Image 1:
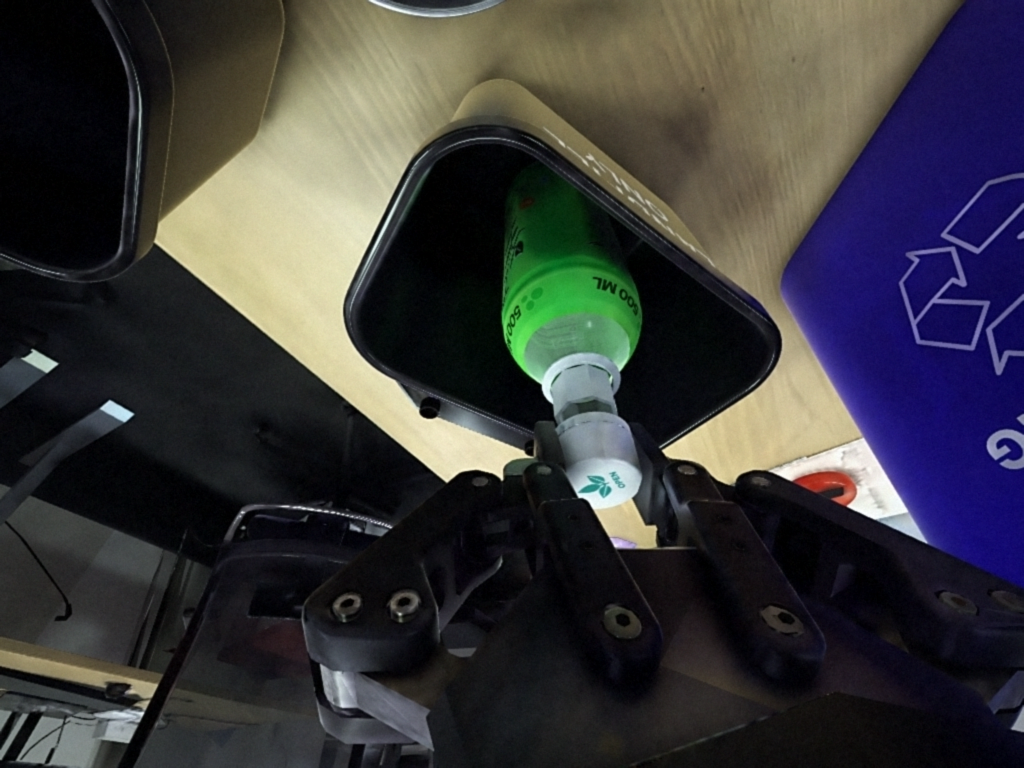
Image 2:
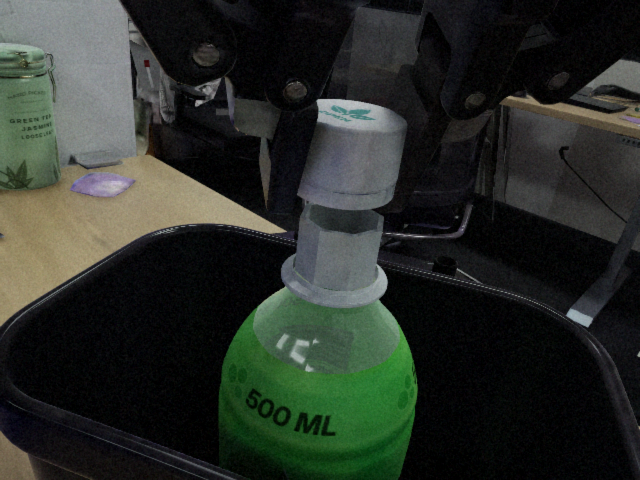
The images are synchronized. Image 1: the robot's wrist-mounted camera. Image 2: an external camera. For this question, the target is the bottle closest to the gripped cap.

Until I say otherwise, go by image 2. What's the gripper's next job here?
Swing the gripped cap's rear end 2° to the far side, pivoting on its leading end. Shift the gripped cap 1.7 mm right and 2.4 mm to the near side. Then slide it straight on.
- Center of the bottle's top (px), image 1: [586, 418]
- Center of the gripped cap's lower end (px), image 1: [590, 439]
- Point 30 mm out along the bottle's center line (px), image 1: [597, 486]
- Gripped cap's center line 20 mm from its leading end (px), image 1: [598, 484]
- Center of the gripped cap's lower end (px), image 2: [341, 187]
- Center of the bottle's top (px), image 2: [342, 216]
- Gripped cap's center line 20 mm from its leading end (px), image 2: [351, 115]
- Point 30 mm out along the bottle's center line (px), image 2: [358, 108]
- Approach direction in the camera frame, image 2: [-0.11, 0.88, 0.45]
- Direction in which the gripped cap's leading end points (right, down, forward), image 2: [-0.11, 0.87, 0.49]
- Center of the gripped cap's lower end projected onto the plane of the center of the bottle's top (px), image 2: [337, 212]
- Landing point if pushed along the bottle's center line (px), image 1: [587, 423]

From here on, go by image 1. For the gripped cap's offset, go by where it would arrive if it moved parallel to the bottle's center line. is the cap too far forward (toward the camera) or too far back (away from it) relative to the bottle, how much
too far back, 2.9 mm

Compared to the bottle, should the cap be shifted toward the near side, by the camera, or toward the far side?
Toward the near side, 2.9 mm.

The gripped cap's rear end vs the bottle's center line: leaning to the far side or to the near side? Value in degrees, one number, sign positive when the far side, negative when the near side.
-2

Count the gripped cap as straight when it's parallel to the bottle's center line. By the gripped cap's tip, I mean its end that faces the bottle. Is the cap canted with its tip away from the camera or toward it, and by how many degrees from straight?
Tip away from the camera, 2°
